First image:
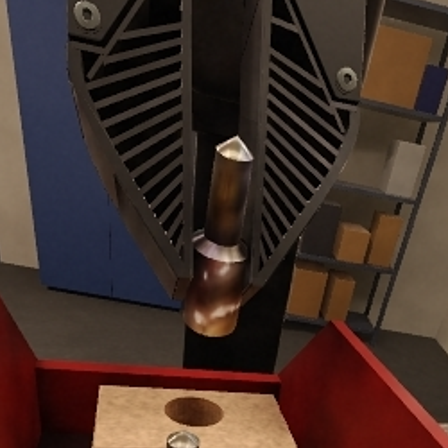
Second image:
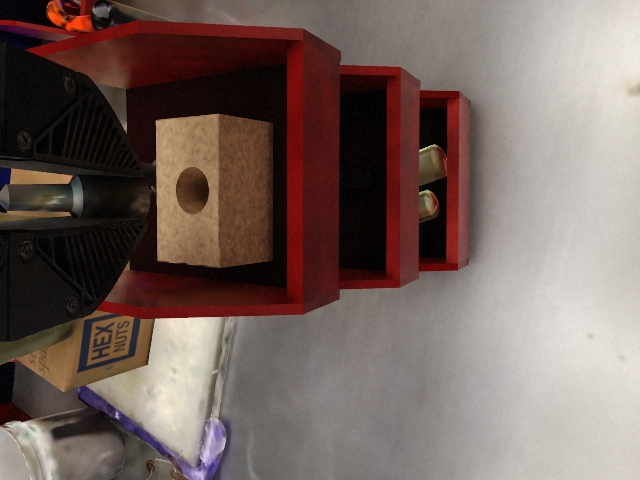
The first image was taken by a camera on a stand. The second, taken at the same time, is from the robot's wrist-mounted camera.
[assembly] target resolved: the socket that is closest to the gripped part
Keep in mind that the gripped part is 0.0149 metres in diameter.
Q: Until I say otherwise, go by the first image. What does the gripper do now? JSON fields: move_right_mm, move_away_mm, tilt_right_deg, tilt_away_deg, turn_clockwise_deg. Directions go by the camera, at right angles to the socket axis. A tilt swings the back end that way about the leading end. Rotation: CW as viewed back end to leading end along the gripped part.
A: {"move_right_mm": -2.1, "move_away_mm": -4.8, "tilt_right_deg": -2, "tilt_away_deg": 16, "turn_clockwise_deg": 0}
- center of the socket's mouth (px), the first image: (194, 411)
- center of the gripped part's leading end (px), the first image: (210, 319)
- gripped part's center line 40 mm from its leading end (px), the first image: (233, 161)
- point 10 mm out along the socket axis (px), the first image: (196, 382)
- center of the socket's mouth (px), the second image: (192, 190)
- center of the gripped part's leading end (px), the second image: (141, 198)
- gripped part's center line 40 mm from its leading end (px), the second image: (12, 197)
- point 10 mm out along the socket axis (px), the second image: (171, 190)
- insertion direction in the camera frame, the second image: [0.57, -0.06, 0.82]
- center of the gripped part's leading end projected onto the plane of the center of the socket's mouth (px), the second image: (200, 198)
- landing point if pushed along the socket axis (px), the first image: (201, 404)
